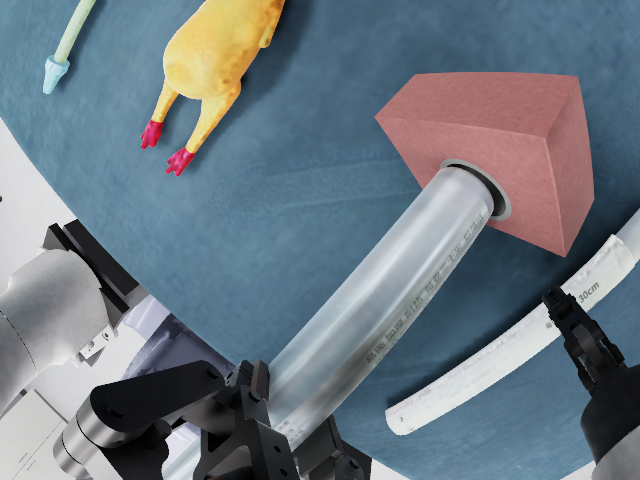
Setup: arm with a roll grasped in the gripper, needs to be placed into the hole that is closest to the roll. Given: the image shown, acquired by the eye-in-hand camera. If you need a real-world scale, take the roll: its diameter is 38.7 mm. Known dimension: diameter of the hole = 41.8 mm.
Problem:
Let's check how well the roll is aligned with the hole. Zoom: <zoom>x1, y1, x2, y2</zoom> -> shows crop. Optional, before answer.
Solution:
<zoom>260, 150, 590, 480</zoom>
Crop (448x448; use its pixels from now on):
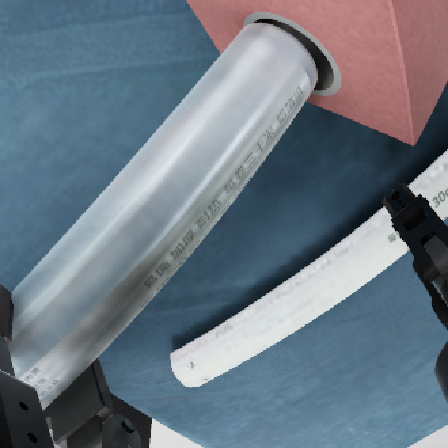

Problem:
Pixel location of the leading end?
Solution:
[279, 55]

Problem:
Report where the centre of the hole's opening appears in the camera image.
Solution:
[291, 55]

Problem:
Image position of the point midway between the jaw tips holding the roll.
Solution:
[31, 346]

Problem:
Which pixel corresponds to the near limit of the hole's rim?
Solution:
[306, 35]

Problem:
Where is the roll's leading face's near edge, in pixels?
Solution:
[294, 34]

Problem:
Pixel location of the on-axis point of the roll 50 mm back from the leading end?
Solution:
[210, 145]

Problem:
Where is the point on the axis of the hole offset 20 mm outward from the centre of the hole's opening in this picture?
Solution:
[265, 91]

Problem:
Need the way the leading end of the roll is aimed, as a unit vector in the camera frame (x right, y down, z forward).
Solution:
[0.67, -0.72, 0.17]

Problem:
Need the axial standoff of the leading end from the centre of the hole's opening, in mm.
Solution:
3.0 mm

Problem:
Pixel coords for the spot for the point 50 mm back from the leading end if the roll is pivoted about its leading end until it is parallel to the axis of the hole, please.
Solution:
[208, 148]

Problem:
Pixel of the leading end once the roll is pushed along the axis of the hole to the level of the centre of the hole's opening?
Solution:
[283, 50]

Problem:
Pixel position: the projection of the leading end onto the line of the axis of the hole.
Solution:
[287, 60]

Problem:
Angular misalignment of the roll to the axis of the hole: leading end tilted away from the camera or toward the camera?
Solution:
away

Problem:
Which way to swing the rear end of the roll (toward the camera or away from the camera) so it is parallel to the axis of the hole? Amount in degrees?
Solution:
away, 7°

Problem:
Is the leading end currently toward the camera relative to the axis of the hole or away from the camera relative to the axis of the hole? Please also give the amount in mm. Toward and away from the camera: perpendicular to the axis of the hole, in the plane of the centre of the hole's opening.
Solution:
away, 0.7 mm

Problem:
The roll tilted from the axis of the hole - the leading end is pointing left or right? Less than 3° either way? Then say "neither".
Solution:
neither
